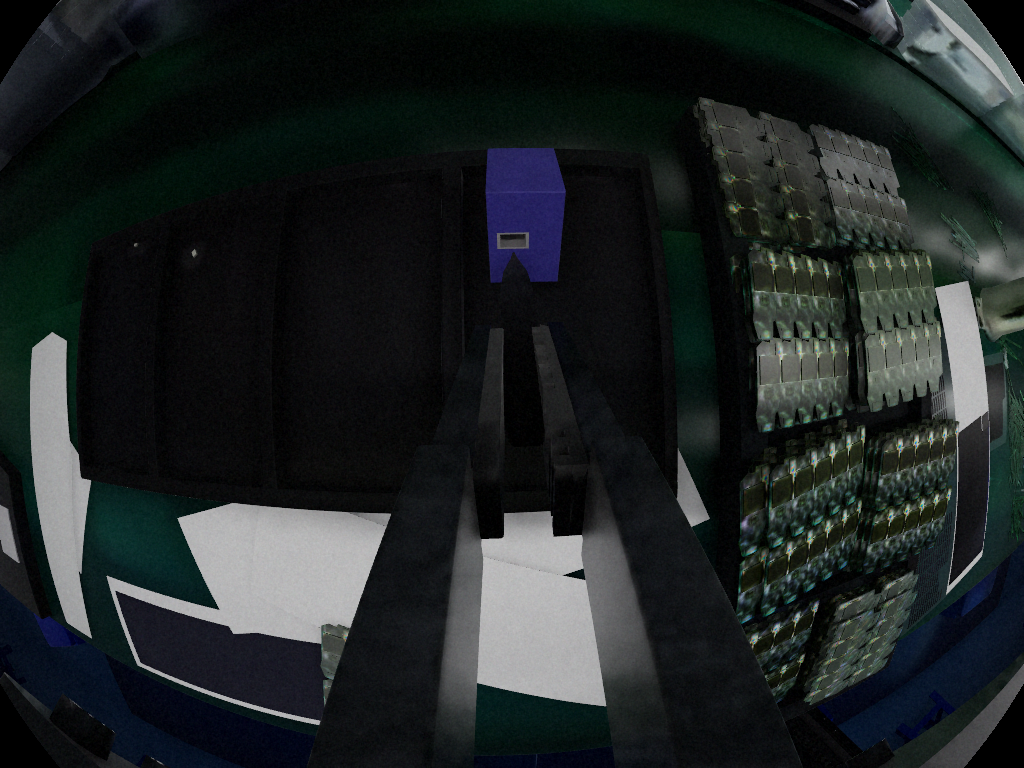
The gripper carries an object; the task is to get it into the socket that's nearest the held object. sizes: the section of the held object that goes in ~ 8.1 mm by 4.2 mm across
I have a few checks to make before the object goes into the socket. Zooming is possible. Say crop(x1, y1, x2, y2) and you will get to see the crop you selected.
crop(460, 220, 560, 320)
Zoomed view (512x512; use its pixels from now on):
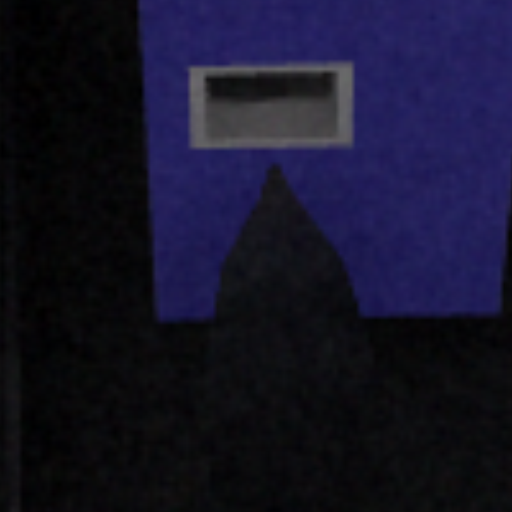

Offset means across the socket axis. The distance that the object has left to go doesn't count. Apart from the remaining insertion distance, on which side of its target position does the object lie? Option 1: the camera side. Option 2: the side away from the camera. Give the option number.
2

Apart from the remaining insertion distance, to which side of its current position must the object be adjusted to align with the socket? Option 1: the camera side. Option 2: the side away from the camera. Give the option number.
1

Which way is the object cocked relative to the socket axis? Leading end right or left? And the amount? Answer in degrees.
0°

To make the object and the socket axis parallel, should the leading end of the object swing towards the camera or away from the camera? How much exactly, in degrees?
24° towards

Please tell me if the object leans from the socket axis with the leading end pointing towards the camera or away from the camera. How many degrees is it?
24° away
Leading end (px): [275, 174]
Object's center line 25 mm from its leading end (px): [277, 256]
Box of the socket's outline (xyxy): [205, 72, 337, 140]
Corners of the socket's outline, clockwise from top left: [205, 74], [337, 72], [335, 137], [207, 140]
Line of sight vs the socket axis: 36°
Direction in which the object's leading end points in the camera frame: [0.00, -0.53, 0.85]
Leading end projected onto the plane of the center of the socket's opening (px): [273, 132]
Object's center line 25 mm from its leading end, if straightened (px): [285, 382]
